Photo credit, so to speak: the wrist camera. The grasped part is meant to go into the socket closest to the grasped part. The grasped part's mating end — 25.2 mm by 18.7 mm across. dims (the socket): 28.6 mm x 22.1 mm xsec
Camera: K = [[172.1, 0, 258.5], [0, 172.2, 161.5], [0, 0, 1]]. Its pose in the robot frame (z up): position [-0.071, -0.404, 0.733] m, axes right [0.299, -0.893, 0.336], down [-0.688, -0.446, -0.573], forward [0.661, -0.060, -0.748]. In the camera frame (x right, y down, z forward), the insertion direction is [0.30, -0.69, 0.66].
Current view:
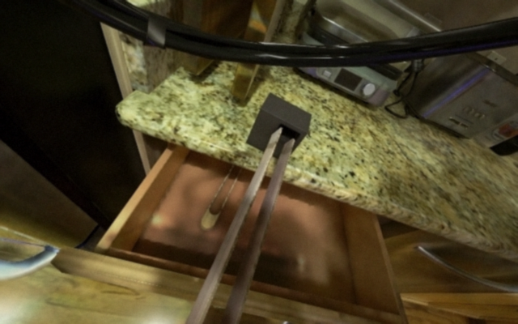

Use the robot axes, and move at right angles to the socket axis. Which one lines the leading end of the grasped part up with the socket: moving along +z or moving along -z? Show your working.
Move right ≈ 3.0 mm, along [0.00, -0.98, 0.21]
Move farther from the camera ≈ -2.4 mm, along [0.00, -0.21, -0.98]
z: 3.0 × 0.21 + -2.4 × -0.98 = 3.0 mm
Answer: +z
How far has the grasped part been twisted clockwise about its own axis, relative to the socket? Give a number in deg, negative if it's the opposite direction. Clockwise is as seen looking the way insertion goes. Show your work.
Across its leading end, its midline runs from (276, 130) to (290, 142)
Matched to the socket, that would run from (275, 132) to (292, 141)
So it's rolled about 18° clockwise
Answer: 18
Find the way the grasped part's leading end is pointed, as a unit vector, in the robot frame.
[1.00, -0.02, 0.01]
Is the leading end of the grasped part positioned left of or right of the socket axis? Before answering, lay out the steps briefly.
Leading end at (283, 136), socket at (286, 134)
Gap along the axis ≈ 2.2 mm
Pushed straight in, it lands at (283, 135)
Its miss has a component of 2.3 px left
Scale that way ≈ 0.78 px/mm
Offset = 2.3 / 0.78 = 2.9 mm
Answer: Left
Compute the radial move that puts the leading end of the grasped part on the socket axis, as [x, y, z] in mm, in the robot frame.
[0.0, -2.4, 2.9]
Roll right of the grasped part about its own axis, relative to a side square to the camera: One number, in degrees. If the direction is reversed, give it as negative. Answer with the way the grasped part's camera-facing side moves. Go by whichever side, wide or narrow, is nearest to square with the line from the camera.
28
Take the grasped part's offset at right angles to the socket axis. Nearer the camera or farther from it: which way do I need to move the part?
Nearer the camera.
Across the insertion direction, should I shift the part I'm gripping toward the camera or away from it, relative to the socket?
I should shift it toward the camera.
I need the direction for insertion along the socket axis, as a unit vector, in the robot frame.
[1.00, 0.00, 0.00]
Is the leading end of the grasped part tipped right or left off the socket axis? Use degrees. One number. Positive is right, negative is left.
1
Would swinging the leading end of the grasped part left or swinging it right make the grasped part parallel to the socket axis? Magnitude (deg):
1° left
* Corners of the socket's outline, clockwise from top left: (280, 123), (300, 134), (292, 145), (273, 135)
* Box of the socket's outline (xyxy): [273, 123, 300, 145]
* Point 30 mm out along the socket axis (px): (281, 149)
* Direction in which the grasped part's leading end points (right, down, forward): [0.32, -0.69, 0.65]
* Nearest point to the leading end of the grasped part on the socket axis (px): (286, 135)
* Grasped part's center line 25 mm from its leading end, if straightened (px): (279, 149)
